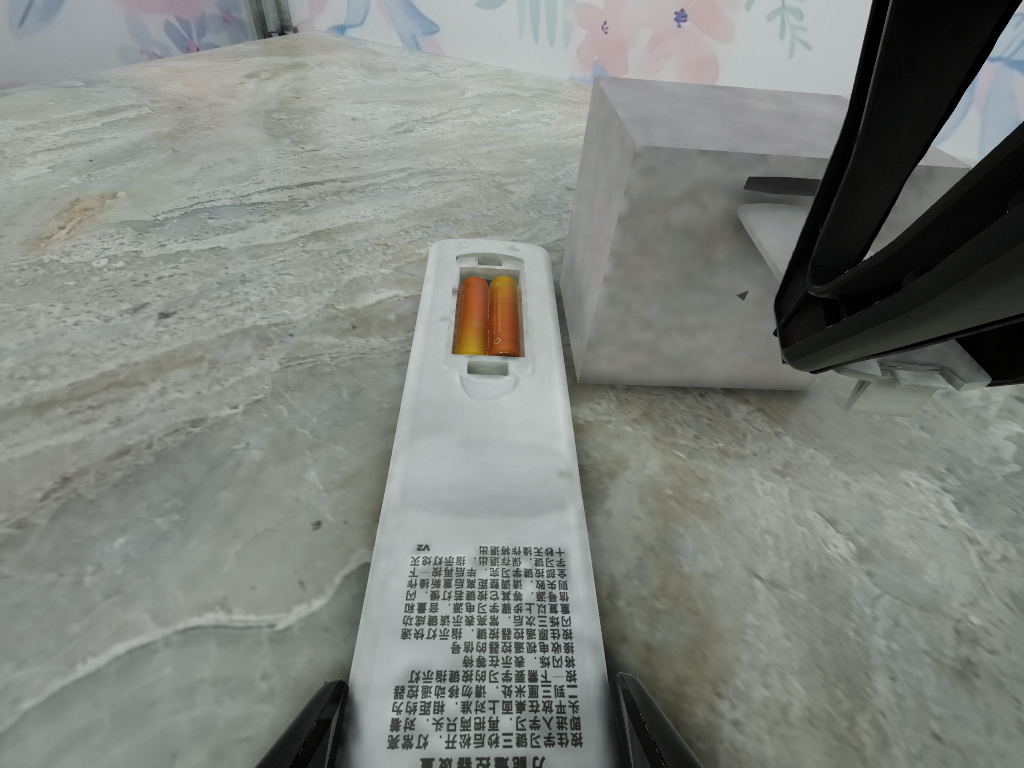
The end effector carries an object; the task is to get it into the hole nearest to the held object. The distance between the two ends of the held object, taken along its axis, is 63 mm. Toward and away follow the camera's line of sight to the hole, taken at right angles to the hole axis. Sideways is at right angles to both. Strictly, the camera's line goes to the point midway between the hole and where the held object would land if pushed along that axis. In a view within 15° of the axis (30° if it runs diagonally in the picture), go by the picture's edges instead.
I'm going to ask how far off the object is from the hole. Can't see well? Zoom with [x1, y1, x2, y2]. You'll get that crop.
[560, 80, 1020, 540]
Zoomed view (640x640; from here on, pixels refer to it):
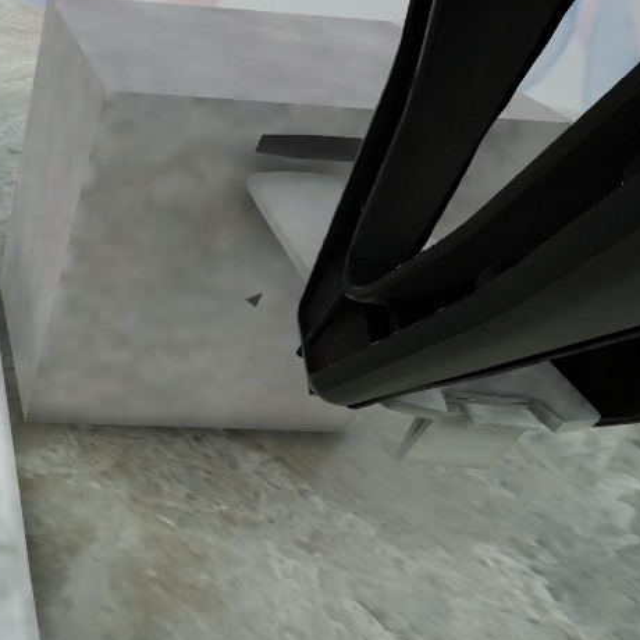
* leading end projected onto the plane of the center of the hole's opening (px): (304, 173)
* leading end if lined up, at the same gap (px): (336, 154)
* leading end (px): (310, 179)
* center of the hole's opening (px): (329, 148)
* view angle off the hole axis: 38°
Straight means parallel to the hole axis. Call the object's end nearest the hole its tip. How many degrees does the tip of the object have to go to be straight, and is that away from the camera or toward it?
5°, toward the camera
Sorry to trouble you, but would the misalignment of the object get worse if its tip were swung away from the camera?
Yes
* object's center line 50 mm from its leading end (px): (446, 356)
